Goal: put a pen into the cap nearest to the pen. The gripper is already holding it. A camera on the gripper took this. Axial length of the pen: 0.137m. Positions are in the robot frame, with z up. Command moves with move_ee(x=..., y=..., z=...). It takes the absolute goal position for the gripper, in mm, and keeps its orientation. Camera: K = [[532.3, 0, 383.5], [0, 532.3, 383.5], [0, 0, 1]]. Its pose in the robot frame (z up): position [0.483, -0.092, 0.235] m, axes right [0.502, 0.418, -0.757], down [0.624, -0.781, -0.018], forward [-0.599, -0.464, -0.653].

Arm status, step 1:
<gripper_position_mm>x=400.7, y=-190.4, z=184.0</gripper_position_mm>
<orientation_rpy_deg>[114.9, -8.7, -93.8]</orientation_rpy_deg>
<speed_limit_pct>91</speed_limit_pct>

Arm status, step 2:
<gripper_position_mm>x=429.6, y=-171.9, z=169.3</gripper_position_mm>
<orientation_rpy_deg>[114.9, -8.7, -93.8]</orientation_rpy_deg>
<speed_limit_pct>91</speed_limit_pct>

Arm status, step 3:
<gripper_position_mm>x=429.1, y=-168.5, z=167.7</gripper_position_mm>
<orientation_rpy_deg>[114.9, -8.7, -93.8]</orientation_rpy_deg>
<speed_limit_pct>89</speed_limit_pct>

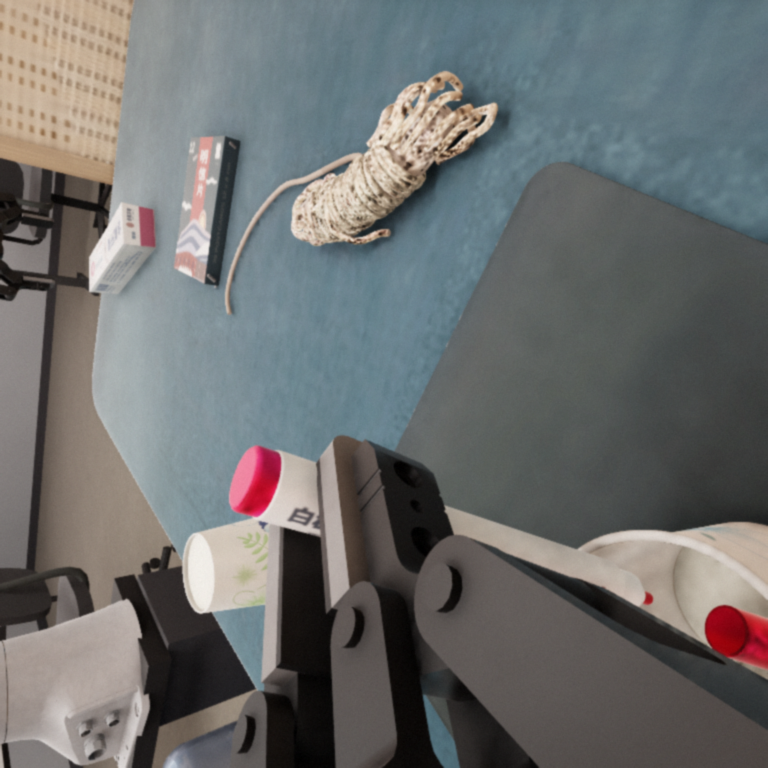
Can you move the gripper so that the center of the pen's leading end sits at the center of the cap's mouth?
move_ee(x=447.2, y=-168.7, z=144.4)
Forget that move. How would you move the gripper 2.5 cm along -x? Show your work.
Now at x=429.1, y=-168.5, z=167.7
Move by x=-25.0, y=0.0, z=0.0
x: 429.1 - 25.0 = 404.1
y: -168.5 + 0.0 = -168.5
z: 167.7 + 0.0 = 167.7
Final answer: move_ee(x=404.1, y=-168.5, z=167.7)
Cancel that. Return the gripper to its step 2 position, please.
move_ee(x=429.6, y=-171.9, z=169.3)
